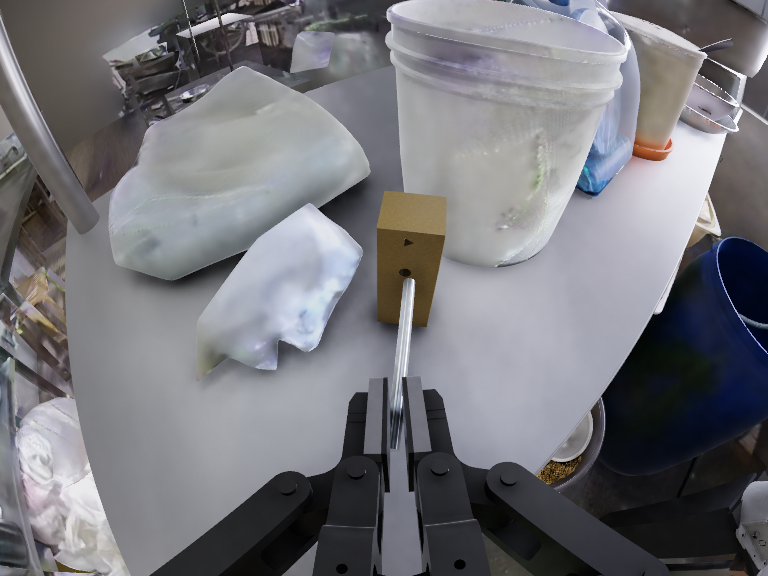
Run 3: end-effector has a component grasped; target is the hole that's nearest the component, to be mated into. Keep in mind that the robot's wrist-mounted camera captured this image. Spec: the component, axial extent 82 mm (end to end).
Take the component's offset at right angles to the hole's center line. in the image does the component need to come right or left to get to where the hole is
left
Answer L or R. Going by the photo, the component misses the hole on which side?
R
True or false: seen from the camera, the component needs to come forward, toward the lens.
False
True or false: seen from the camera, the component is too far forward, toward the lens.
True
